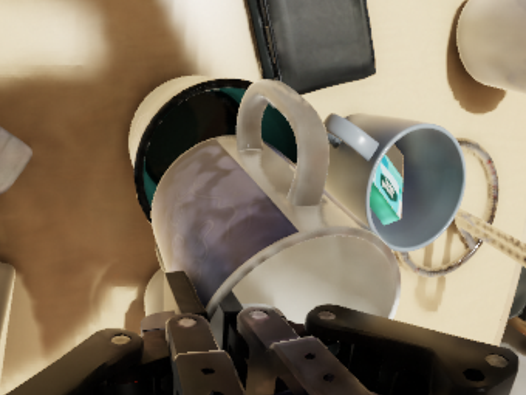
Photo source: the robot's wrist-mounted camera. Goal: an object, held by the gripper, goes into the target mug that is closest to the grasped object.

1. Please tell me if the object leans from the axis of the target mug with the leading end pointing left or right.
left
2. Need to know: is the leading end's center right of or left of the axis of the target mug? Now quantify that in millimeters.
left, 9.7 mm
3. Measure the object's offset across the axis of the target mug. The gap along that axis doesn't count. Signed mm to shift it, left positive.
-9.7 mm
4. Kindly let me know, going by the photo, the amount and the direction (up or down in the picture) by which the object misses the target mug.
Down, 8.6 mm
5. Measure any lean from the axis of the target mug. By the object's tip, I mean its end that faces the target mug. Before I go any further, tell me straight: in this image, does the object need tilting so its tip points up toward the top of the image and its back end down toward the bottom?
No
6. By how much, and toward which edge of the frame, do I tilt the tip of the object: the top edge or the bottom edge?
8° toward the bottom edge
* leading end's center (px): [226, 207]
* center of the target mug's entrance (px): [227, 172]
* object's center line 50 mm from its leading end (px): [262, 262]
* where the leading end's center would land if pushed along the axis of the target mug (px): [210, 188]
